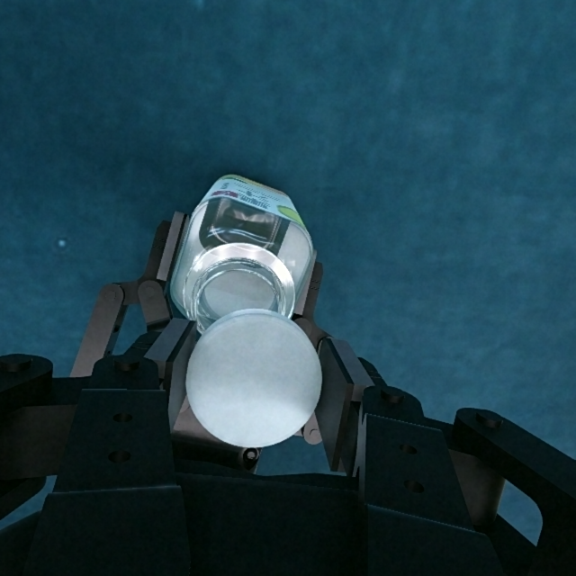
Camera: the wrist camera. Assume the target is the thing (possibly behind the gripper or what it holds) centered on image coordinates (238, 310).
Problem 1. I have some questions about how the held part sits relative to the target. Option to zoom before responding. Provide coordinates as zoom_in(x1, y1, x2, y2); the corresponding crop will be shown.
zoom_in(80, 210, 330, 460)
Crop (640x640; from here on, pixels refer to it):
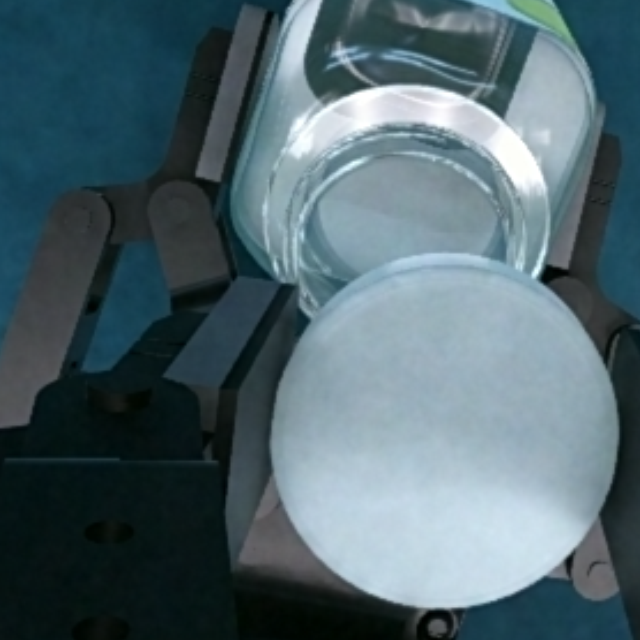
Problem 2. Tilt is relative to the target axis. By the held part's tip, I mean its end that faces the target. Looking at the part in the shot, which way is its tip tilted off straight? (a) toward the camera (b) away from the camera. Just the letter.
b
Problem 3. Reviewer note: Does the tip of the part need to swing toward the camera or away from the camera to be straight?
The tip needs to swing 16° toward the camera.
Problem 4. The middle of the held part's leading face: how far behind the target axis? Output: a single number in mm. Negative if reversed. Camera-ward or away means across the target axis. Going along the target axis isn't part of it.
7
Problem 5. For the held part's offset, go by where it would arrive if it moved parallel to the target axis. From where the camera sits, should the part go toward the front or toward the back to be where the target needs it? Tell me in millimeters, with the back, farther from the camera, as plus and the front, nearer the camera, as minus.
-7 mm
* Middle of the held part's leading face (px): (445,414)
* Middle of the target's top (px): (404,258)
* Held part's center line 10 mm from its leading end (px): (446,436)
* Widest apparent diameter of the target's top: 228 px
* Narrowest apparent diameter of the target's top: 207 px
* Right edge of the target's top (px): (518,263)
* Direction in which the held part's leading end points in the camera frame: [-0.09, -0.05, 0.99]
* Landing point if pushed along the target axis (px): (446,305)
